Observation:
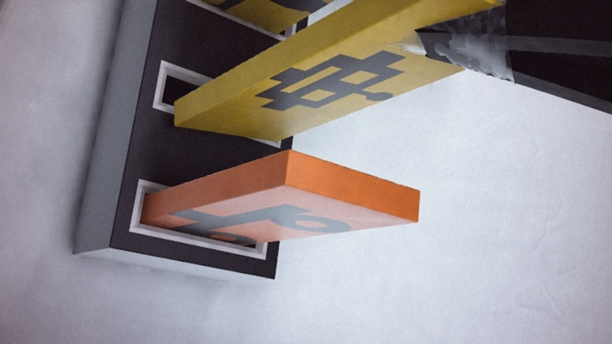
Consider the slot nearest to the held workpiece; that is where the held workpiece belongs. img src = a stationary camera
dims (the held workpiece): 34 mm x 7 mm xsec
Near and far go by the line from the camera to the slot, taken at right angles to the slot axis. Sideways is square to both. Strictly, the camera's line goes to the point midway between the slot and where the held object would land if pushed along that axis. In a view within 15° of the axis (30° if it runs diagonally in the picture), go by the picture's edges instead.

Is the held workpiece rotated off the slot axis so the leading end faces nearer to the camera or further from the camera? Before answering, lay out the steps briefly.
If it were straight, the held workpiece would be seen about 32° from end-on
It's seen about 37° from end-on
Its back end leans 37 - 32 = 5° further from the camera, so its leading end points nearer to the camera
Final answer: Nearer
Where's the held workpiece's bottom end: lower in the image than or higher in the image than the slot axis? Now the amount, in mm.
Lower, 4.7 mm
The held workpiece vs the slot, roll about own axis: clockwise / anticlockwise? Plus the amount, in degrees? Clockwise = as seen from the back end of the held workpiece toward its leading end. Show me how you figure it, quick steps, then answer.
Across its leading end, its midline runs from [227, 110] to [228, 134]
Matched to the slot, that would run from [229, 111] to [226, 134]
So it's rolled about 9° anticlockwise
Final answer: Anticlockwise, 9 deg
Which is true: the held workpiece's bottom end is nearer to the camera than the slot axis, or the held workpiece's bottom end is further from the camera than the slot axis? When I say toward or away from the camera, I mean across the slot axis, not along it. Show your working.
Leading end at [227, 122], slot at [223, 106]
Gap along the axis ≈ 4.5 mm
Pushed straight in, it lands at [220, 126]
Its miss has a component of 11.6 px nearer to the camera
Scale that way ≈ 2.98 px/mm
Offset = 11.6 / 2.98 = 3.9 mm
Final answer: Nearer
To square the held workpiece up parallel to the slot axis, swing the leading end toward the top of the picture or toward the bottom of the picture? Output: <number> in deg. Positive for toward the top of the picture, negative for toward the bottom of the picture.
0
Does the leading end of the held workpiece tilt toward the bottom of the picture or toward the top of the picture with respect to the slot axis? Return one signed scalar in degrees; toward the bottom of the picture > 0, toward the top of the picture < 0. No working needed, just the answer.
0
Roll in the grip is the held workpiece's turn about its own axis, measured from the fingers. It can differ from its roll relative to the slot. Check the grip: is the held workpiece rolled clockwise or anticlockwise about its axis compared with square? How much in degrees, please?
Anticlockwise, 10 deg
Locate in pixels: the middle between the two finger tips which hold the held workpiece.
[430, 21]
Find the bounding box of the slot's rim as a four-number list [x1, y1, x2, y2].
[160, 68, 280, 140]
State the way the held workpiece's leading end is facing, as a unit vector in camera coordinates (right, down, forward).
[-0.63, 0.19, 0.75]
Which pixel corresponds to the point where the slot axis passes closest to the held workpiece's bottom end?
[231, 102]
